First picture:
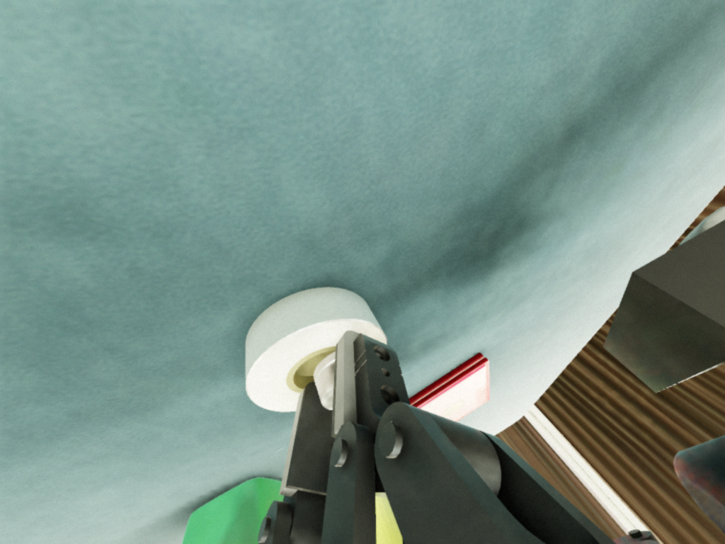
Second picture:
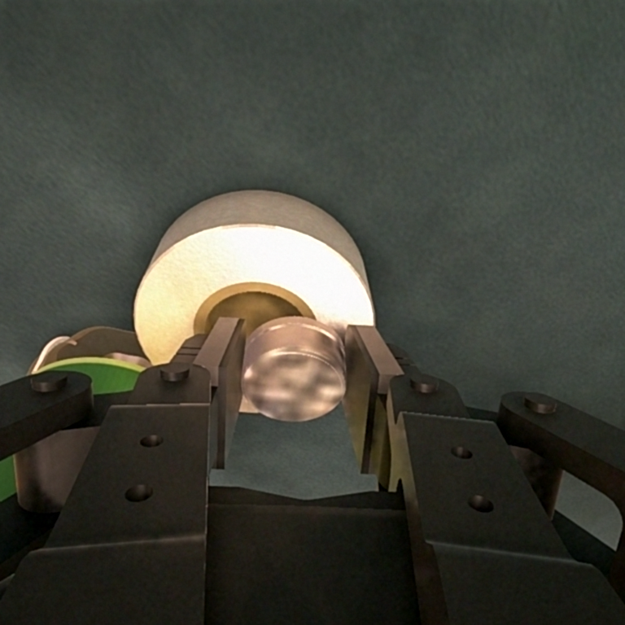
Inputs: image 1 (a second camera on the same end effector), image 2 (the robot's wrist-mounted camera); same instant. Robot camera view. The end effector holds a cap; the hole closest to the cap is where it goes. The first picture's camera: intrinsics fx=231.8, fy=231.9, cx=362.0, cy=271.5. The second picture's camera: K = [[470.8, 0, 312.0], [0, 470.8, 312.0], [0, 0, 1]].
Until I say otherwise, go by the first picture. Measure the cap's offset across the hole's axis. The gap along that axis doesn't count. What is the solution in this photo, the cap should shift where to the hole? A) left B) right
A

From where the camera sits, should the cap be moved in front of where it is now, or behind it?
behind

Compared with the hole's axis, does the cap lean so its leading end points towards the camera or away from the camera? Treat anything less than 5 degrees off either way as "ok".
ok
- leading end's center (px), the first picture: [344, 365]
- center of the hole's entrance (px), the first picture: [324, 371]
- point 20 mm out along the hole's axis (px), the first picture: [337, 414]
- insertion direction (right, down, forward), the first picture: [-0.37, -0.56, 0.74]
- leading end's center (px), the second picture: [294, 356]
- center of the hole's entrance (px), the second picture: [256, 333]
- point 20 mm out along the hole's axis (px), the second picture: [251, 385]
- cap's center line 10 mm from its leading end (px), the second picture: [294, 382]
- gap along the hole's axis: 5.2 mm
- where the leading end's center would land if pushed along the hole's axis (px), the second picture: [294, 343]
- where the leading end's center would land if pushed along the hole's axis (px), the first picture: [340, 356]
